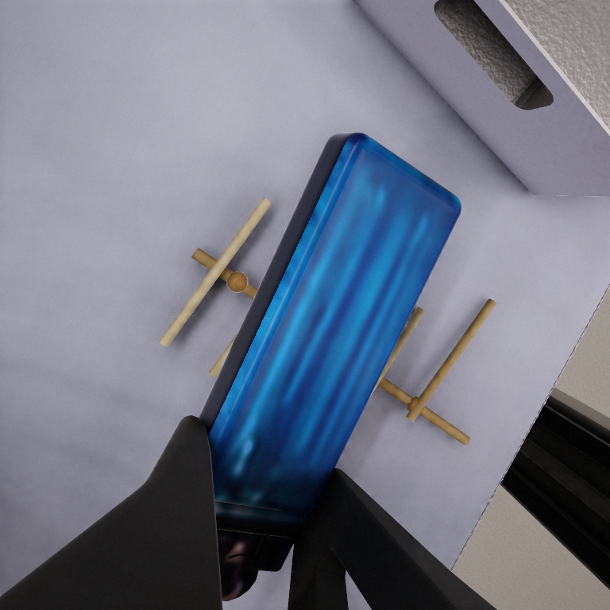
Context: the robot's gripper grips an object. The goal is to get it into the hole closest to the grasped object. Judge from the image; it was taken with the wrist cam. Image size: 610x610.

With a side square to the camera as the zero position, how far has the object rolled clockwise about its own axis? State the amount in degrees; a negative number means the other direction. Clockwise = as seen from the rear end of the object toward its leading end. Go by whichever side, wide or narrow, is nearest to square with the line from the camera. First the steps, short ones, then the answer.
Across its leading end, its midline runs from (345, 126) to (451, 198)
Square to the camera, that would run from (333, 133) to (472, 197)
So it's rolled about 34° clockwise
So: 34
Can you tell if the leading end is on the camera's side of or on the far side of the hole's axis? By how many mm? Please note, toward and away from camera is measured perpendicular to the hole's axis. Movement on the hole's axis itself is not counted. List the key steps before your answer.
Leading end at (402, 165), hole at (493, 54)
Gap along the axis ≈ 29.5 mm
Pushed straight in, it lands at (510, 31)
Its miss has a component of 29.1 px towards the camera
Scale that way ≈ 3.32 px/mm
Offset = 29.1 / 3.32 = 8.8 mm
So: 8.8 mm to the camera's side
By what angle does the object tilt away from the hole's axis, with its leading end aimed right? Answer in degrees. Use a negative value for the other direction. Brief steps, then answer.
Leading end at (402, 165)
50 mm back along its center line: (282, 415)
If it were straight, that would be at (226, 383)
The difference has a component of 64.1 px right
At about 5.48 px/mm, that's 64.1 / 5.48 = 11.7 mm
Its rear end leans asin(11.7 / 50) = 14° that way, so its leading end points left
So: -14
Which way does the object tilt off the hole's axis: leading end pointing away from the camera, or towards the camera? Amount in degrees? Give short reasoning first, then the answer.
If it were straight, the object would be seen about 74° from end-on
It's seen about 76° from end-on
Its rear end leans 76 - 74 = 2° away from the camera, so its leading end points towards the camera
So: 2° towards
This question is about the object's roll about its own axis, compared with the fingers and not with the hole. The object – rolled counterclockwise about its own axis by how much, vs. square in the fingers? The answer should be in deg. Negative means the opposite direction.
-15
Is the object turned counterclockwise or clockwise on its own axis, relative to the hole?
Clockwise
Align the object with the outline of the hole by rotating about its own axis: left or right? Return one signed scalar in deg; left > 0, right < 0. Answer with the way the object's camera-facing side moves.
14
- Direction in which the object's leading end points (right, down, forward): [0.43, -0.90, -0.08]
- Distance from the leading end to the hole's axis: 8.8 mm
